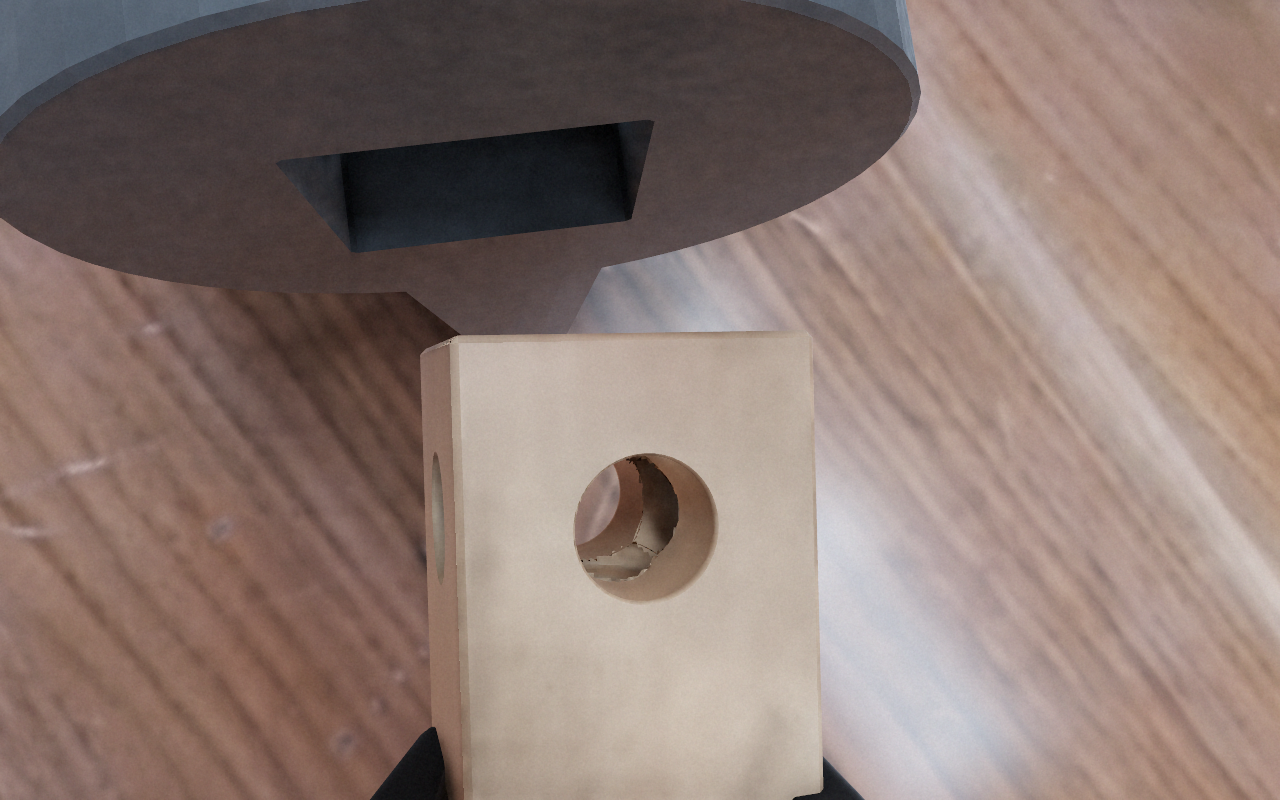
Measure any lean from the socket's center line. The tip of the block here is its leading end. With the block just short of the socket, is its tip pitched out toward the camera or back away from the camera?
Out toward the camera

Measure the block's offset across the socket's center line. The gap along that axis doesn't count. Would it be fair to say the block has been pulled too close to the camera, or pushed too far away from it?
pulled

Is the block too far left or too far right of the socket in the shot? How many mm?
Right, 9 mm

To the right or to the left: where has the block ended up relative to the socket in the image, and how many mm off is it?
To the right, 9 mm

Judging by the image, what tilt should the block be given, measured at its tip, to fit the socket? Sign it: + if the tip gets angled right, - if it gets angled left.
-6°
